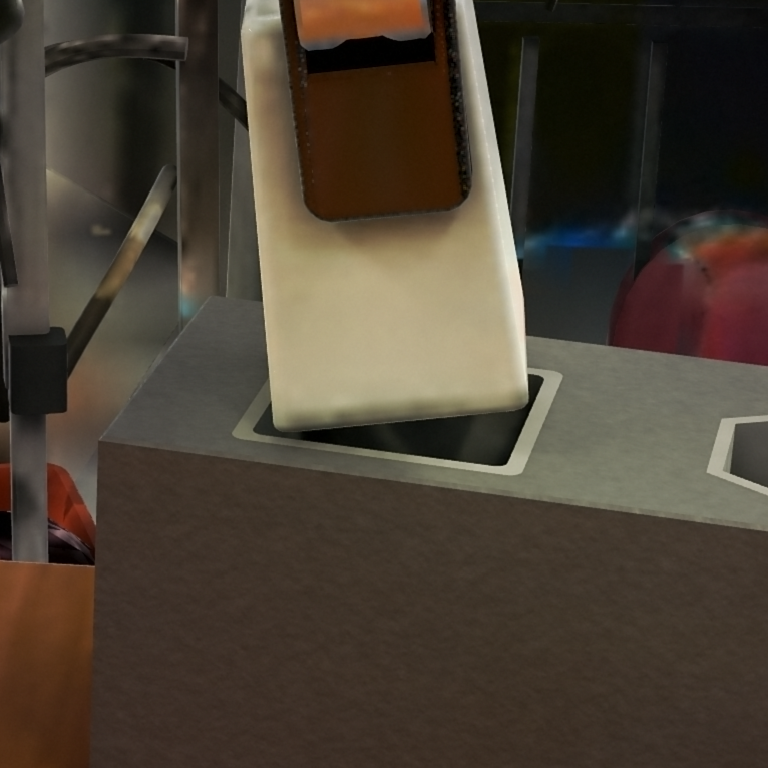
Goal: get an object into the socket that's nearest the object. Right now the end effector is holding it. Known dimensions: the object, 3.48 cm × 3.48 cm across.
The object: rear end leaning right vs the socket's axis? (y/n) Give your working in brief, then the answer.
Lower end at [403, 368]
10 mm back along its center line: [395, 303]
If it were straight, that would be at [407, 301]
The difference has a component of 12.6 px left
At about 7.23 px/mm, that's 12.6 / 7.23 = 1.7 mm
Its rear end leans asin(1.7 / 10) = 10° that way, so its lower end points right
So: No
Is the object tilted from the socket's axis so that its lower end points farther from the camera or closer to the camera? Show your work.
Lower end at [403, 368]
10 mm back along its center line: [395, 303]
If it were straight, that would be at [407, 301]
The difference has a component of 2.1 px closer to the camera
At about 2.5 px/mm, that's 2.1 / 2.5 = 0.8 mm
Its rear end leans asin(0.8 / 10) = 5° that way, so its lower end points farther from the camera
So: Farther
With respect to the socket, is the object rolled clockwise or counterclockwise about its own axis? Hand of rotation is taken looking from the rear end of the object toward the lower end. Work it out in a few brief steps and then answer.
Across its lower end, its midline runs from [280, 380] to [527, 356]
Matched to the socket, that would run from [283, 370] to [525, 366]
So it's rolled about 10° counterclockwise
So: Counterclockwise
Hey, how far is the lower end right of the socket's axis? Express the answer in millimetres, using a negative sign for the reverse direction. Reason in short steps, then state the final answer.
Lower end at [403, 368], socket at [402, 403]
Gap along the axis ≈ 5.2 mm
Pushed straight in, it lands at [401, 402]
Its miss has a component of 1.4 px left
Scale that way ≈ 7.13 px/mm
Offset = 1.4 / 7.13 = 0.2 mm
So: -0.2
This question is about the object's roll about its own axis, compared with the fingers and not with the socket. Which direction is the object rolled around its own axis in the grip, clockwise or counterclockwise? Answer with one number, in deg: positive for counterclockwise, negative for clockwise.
-1
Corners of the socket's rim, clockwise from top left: [307, 345], [546, 375], [505, 468], [249, 433]
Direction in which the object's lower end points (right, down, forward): [0.12, 0.88, 0.46]
